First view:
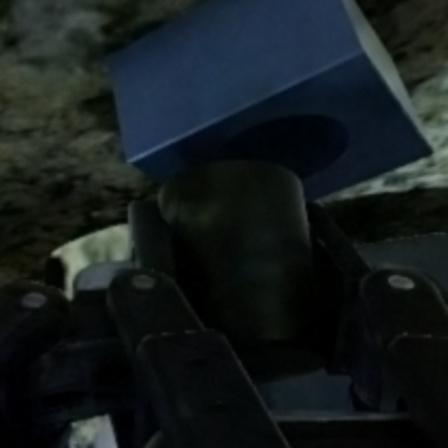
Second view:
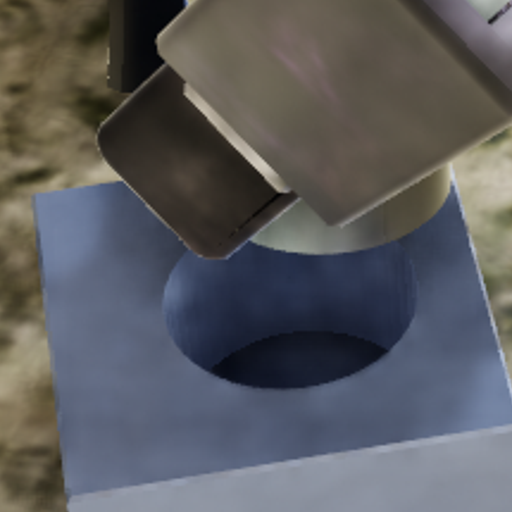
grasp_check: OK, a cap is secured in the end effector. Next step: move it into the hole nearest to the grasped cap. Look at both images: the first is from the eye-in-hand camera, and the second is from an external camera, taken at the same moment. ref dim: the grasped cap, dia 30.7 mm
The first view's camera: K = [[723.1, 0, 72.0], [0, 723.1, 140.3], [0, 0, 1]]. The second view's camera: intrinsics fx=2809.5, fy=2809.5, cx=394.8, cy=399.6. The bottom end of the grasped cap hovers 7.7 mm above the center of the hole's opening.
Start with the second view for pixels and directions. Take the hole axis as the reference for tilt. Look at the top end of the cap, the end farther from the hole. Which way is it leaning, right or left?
Right

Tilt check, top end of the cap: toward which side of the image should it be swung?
Left

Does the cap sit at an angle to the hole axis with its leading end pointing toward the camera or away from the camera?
toward

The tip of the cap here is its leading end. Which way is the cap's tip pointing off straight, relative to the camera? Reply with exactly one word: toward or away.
toward

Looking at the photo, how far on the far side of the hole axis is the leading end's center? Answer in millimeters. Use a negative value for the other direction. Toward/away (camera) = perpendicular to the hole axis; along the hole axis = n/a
12

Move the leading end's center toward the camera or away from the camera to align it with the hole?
toward
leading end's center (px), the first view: (228, 194)
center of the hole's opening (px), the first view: (278, 155)
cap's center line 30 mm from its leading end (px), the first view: (243, 329)
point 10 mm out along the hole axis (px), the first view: (291, 193)
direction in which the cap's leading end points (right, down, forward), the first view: [0.02, -0.86, 0.52]
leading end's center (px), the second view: (326, 179)
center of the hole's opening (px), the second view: (290, 295)
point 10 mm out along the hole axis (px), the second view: (283, 236)
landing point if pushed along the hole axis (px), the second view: (330, 224)
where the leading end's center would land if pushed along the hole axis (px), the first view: (220, 164)
